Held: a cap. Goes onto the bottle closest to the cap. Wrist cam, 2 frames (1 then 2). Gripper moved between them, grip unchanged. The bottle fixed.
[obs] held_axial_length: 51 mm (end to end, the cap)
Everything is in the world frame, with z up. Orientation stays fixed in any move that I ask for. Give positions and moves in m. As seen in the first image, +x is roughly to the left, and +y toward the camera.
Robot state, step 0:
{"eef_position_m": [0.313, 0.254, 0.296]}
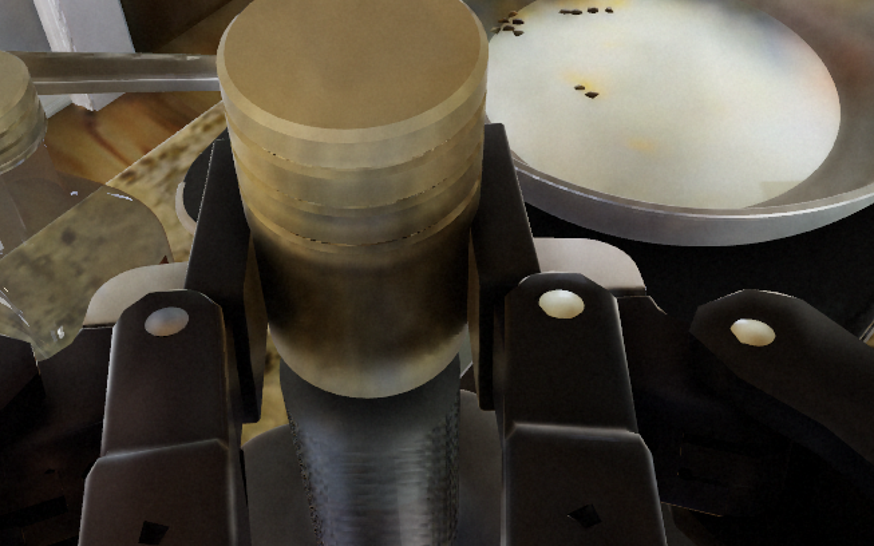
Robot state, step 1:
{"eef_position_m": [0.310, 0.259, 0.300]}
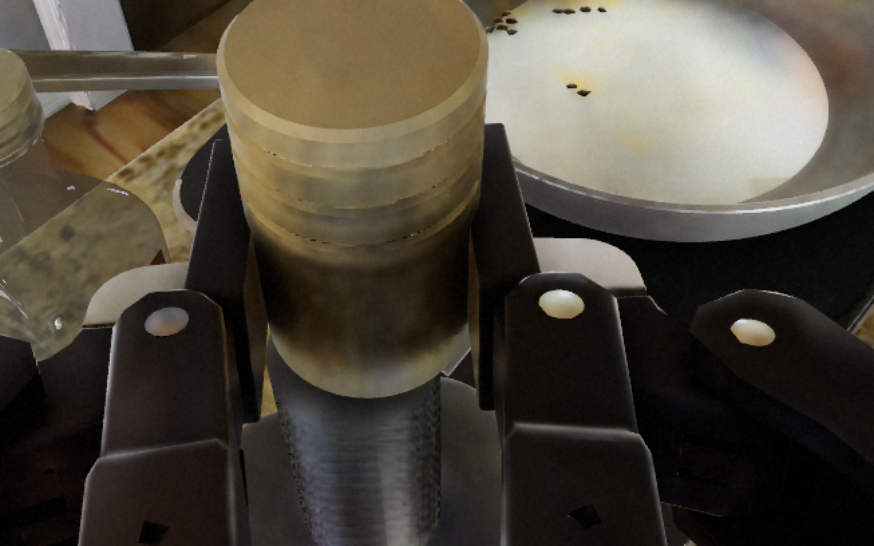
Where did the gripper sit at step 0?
[0.313, 0.254, 0.296]
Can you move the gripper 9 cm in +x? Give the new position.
[0.400, 0.259, 0.300]
